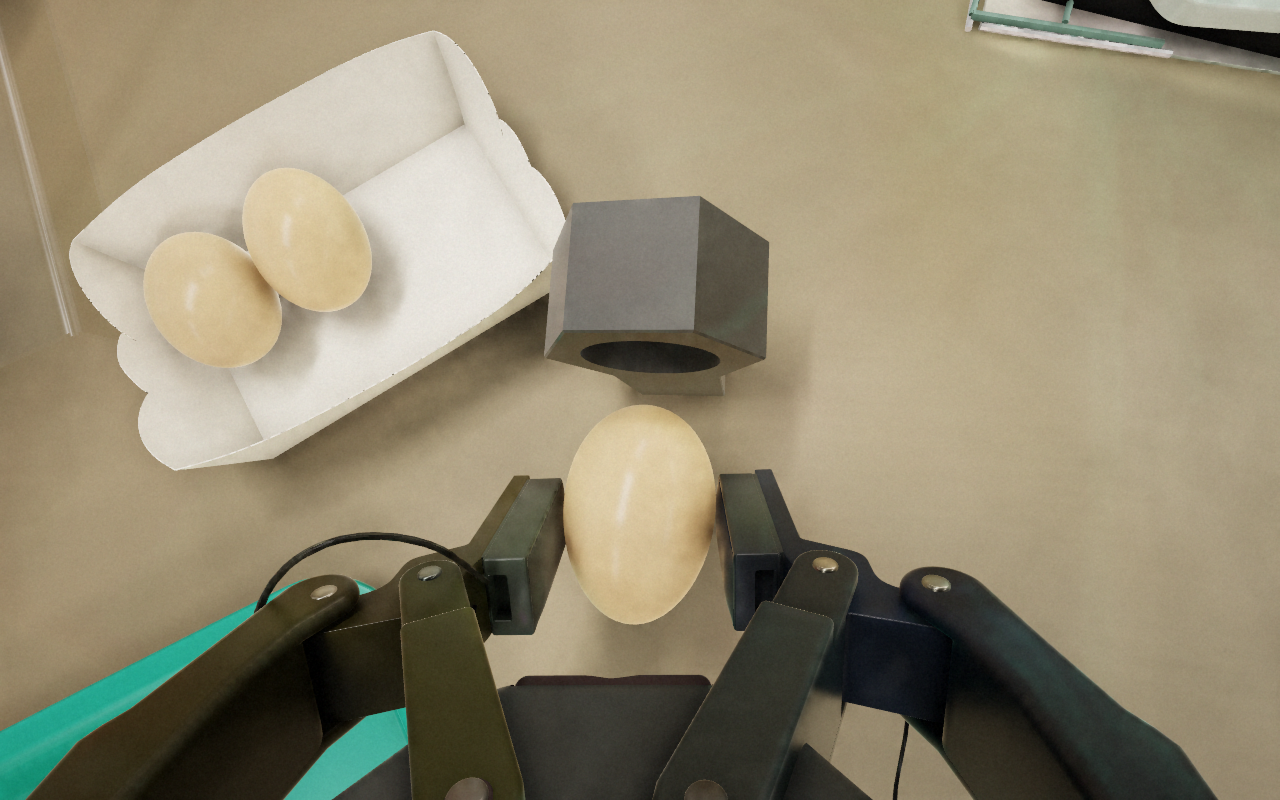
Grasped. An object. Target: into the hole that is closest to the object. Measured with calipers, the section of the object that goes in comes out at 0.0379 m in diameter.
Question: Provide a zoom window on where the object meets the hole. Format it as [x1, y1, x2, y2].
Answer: [410, 220, 840, 650]
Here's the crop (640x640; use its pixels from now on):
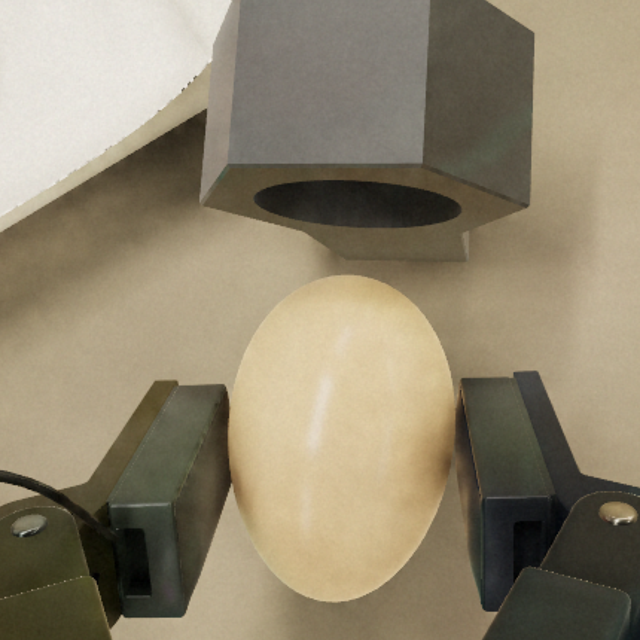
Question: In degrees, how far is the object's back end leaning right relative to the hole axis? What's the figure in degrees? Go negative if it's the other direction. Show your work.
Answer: Leading end at (353, 278)
50 mm back along its center line: (332, 543)
If it were straight, that would be at (338, 540)
The difference has a component of 5.7 px left
At about 5.41 px/mm, that's 5.7 / 5.41 = 1.1 mm
Its back end leans asin(1.1 / 50) = 1° that way, so its leading end points right
=> -1
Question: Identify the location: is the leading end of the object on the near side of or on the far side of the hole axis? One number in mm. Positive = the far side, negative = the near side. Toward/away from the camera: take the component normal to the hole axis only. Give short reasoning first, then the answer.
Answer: Leading end at (353, 278), hole at (357, 206)
Gap along the axis ≈ 14.2 mm
Pushed straight in, it lands at (357, 207)
Its miss has a component of 0.5 px to the far side
Scale that way ≈ 1.11 px/mm
Offset = 0.5 / 1.11 = 0.5 mm
=> +0.5
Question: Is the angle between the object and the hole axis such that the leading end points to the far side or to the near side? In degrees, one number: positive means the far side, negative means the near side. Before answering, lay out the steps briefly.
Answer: If it were straight, the object would be seen about 82° from end-on
It's seen about 75° from end-on
Its back end leans 82 - 75 = 7° to the near side, so its leading end points to the far side
=> +7
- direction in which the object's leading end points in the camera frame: [0.08, -0.96, 0.26]
